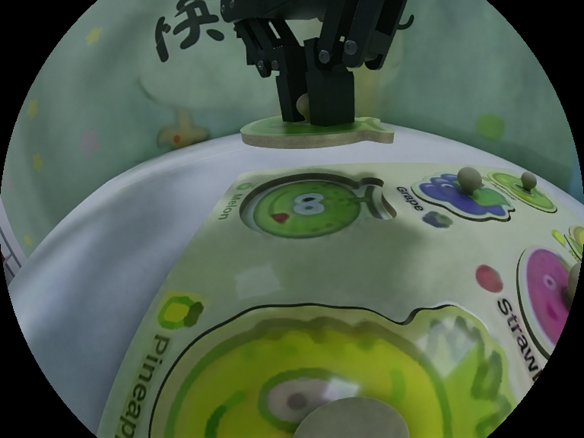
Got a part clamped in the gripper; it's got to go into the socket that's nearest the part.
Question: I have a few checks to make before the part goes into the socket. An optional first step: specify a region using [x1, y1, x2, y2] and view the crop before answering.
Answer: [120, 10, 430, 320]
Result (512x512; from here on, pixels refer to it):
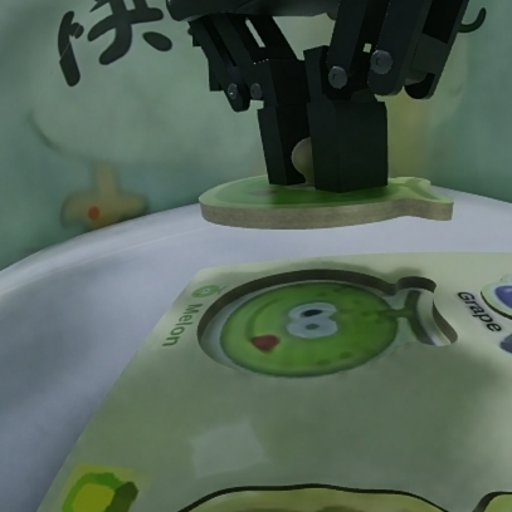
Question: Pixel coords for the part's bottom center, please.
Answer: [331, 197]
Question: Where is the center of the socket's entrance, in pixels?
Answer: [331, 304]
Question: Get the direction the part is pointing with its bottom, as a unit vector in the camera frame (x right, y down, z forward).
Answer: [0.07, 0.80, 0.59]
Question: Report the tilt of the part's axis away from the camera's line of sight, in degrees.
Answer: 79
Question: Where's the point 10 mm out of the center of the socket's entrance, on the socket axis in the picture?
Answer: [329, 265]
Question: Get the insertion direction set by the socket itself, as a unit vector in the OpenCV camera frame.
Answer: [0.11, 0.85, 0.52]
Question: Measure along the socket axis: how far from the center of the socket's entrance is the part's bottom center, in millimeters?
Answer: 24.0 mm
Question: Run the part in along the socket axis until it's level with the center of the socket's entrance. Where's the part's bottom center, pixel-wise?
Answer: [336, 285]
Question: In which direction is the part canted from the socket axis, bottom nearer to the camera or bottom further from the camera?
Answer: further
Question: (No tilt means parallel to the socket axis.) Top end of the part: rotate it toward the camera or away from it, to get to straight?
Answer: Away
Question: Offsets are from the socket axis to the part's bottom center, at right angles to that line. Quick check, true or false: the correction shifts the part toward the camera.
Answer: True
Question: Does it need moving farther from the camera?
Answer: No.
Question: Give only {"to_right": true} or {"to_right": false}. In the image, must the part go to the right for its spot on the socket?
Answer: {"to_right": false}
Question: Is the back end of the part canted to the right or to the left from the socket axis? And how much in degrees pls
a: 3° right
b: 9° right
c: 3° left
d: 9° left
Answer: a
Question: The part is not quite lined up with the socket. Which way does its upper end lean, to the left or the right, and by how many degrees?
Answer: To the right, 3°
